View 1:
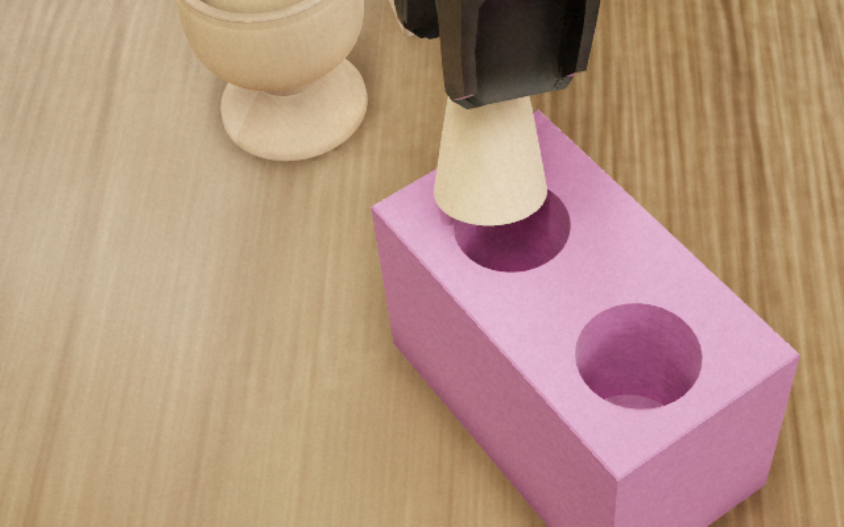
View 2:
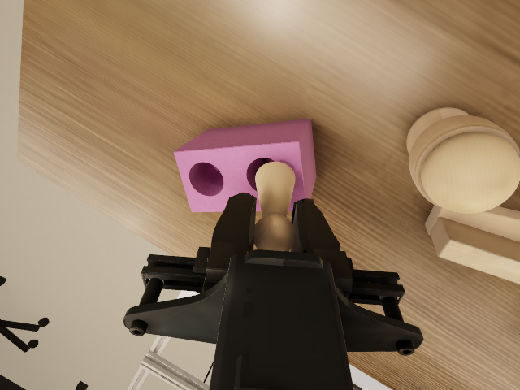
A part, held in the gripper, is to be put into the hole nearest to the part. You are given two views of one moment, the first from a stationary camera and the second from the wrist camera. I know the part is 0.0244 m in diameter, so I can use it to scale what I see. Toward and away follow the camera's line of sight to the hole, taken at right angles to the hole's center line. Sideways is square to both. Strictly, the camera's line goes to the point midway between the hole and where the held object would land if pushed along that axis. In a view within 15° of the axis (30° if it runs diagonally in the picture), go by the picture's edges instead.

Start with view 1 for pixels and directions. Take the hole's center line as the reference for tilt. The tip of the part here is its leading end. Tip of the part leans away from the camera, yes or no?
No

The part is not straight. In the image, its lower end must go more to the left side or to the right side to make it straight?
right

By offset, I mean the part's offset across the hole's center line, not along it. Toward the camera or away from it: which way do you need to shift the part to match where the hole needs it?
Toward

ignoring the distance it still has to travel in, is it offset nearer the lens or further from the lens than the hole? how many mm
further from the lens, 5.9 mm

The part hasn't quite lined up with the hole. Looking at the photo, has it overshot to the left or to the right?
It has overshot to the left.
